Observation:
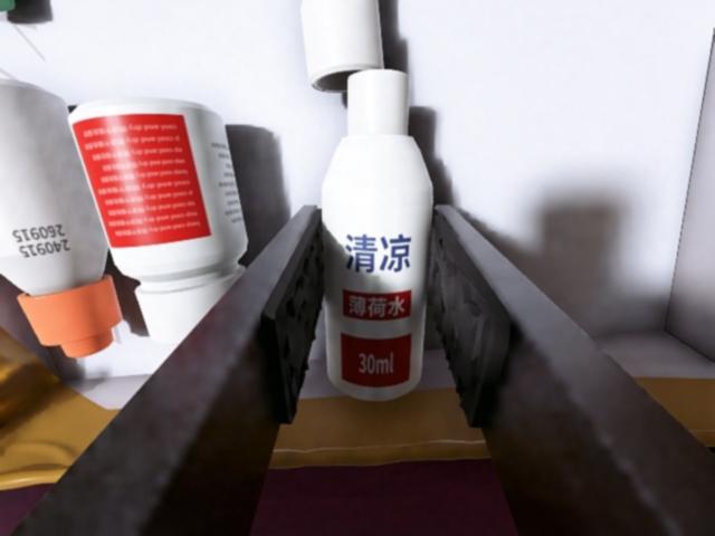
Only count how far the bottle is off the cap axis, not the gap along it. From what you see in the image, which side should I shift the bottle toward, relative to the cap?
The left
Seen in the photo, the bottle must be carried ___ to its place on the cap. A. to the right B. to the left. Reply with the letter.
B
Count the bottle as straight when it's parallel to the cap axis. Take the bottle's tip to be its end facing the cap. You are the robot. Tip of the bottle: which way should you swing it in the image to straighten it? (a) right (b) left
b
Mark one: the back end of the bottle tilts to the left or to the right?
left
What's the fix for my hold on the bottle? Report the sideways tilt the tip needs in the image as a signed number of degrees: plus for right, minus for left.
-6°
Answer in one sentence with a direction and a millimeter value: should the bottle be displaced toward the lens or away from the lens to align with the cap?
It should be displaced 4.6 mm away from the lens.
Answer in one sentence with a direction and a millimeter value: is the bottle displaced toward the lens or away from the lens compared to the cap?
It is displaced 4.6 mm toward the lens.
